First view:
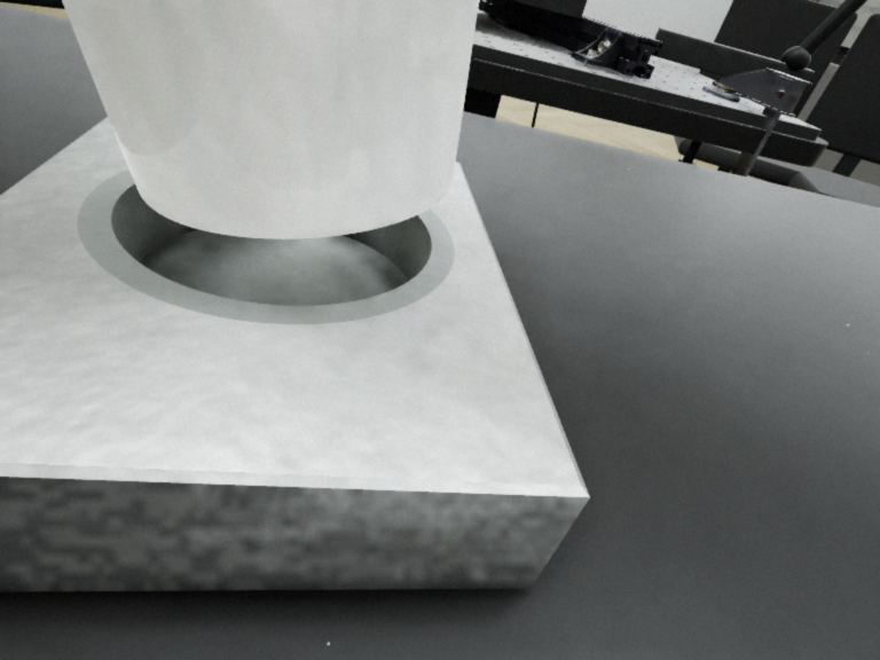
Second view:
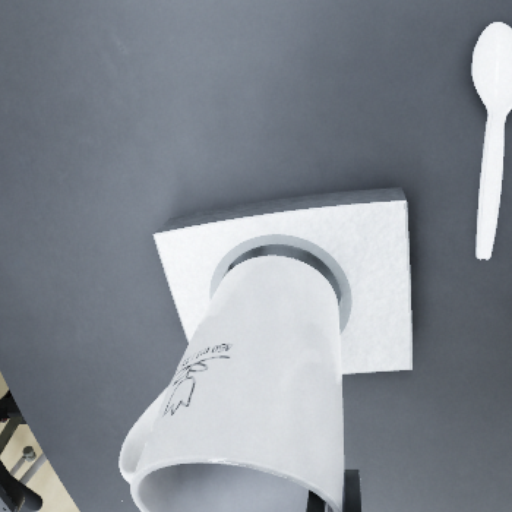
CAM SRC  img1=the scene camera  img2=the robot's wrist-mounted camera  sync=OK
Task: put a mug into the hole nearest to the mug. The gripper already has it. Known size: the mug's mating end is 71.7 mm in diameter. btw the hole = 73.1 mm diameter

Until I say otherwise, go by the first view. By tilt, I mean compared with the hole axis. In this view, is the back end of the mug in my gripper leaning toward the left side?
Yes

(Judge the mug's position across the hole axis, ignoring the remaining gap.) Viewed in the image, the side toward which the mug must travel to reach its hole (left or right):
Left

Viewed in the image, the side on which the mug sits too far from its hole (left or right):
Right

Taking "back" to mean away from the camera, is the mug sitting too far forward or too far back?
too far forward

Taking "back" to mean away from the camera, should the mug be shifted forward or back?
back

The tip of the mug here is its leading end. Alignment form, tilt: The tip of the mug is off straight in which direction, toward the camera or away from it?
The tip is off straight by 3° toward the camera.

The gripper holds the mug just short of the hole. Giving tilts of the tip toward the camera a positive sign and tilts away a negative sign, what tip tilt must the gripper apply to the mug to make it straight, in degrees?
-3°
